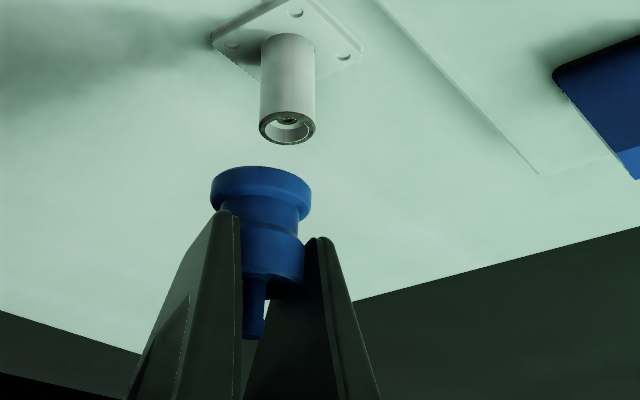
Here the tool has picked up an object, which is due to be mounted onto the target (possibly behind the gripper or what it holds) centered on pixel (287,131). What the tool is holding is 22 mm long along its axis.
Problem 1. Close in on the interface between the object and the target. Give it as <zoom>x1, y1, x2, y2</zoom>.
<zoom>70, 10, 460, 400</zoom>
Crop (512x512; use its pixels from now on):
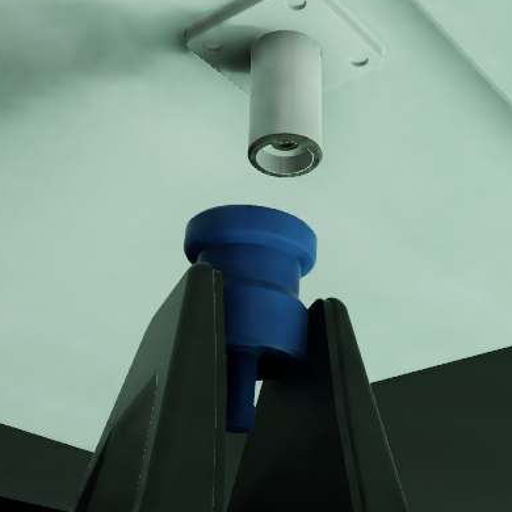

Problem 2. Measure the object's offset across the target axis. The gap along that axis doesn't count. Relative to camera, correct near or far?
Near

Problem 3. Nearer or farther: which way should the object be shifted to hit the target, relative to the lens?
Nearer

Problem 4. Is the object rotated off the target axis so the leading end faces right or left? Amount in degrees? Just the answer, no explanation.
3.0° right

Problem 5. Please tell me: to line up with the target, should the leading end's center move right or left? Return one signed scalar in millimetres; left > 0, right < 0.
-3.5

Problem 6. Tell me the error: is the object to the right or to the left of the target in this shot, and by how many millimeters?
To the left, 3.5 millimeters

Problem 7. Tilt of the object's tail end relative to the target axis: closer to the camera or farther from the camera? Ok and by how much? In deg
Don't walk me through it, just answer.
4.0° farther

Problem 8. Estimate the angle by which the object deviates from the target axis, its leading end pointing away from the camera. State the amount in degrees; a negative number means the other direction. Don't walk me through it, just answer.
-4.0
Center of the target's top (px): (284, 158)
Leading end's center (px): (252, 232)
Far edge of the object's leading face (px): (252, 259)
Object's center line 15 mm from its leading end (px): (241, 362)
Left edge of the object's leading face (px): (185, 227)
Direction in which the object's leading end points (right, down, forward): [0.04, -0.91, 0.42]
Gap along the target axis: 8.1 mm
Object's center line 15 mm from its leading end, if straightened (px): (248, 358)
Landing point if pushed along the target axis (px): (253, 170)
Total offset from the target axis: 4.3 mm
